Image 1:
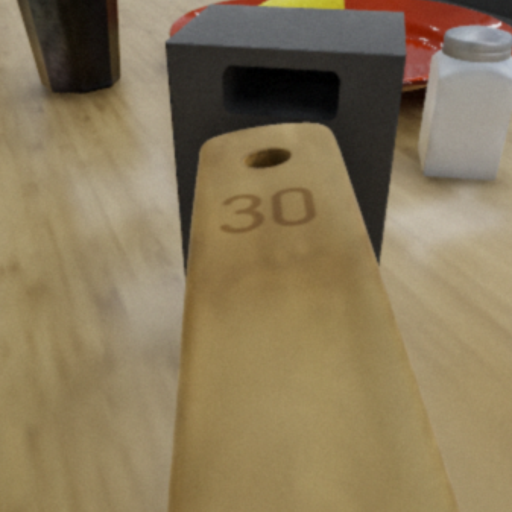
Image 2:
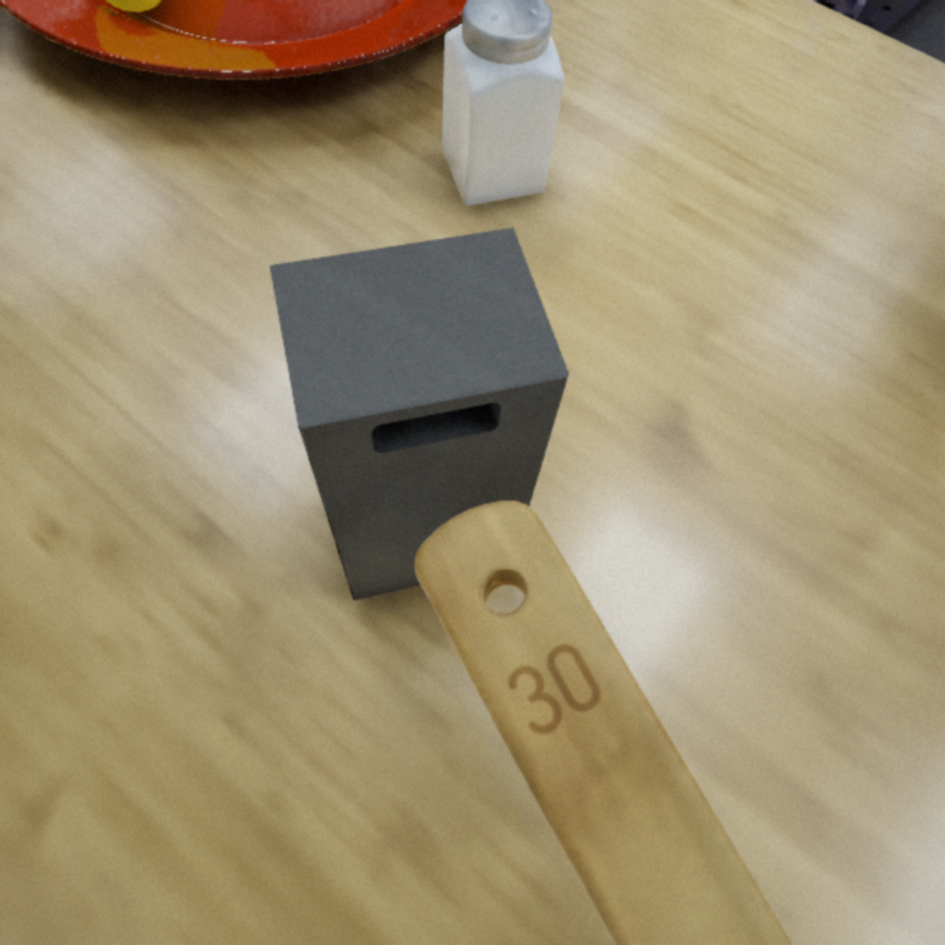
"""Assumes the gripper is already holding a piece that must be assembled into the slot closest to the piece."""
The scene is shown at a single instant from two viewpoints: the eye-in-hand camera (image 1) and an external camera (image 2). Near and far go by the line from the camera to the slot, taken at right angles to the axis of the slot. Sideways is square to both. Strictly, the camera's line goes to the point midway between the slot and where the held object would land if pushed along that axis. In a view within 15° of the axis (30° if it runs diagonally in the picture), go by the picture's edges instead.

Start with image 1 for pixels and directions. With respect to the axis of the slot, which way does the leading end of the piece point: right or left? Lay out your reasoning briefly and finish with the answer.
Leading end at (266, 144)
50 mm back along its center line: (284, 308)
If it were straight, that would be at (193, 312)
The difference has a component of 80.2 px right
At about 8.18 px/mm, that's 80.2 / 8.18 = 9.8 mm
Its back end leans asin(9.8 / 50) = 11° that way, so its leading end points left
Answer: left

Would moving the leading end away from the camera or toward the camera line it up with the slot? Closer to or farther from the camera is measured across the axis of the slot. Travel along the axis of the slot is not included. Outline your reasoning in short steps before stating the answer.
Image 1: leading end at (266, 144), slot at (279, 93)
Image 2: leading end at (461, 519), slot at (437, 428)
Let g be the gap along the axis, d the offset away from image 1's camera, and s the offset to the right in image 1
s ≈ 1.9 mm
In image 1 it looks 9.9 mm out along the axis: 0.37 g + 0.93 d - 0.02 s = 9.9
In image 2 it looks 17.7 mm out along the axis: 0.87 g + 0.42 d + 0.25 s = 17.7
Solving: g = 18.1 mm, d = 3.5 mm
Answer: toward

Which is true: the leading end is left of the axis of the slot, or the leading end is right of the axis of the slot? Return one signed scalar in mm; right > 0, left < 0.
+1.9

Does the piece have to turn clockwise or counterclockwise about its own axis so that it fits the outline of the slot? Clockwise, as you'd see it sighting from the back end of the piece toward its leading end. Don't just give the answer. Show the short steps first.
Across its leading end, its midline runs from (226, 150) to (307, 139)
Matched to the slot, that would run from (226, 145) to (307, 144)
So it's rolled about 8° counterclockwise
Answer: clockwise

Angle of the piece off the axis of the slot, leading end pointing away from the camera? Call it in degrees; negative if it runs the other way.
+6
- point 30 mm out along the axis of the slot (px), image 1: (251, 152)
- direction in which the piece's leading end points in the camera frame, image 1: [-0.03, -0.50, 0.86]
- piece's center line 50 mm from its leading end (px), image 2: (604, 775)
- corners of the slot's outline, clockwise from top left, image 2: (370, 426), (502, 401), (497, 429), (374, 454)
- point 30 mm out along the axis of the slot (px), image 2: (476, 572)
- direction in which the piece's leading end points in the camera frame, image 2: [-0.46, -0.79, 0.40]
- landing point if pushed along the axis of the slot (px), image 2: (439, 438)
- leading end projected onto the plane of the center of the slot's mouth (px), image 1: (281, 110)
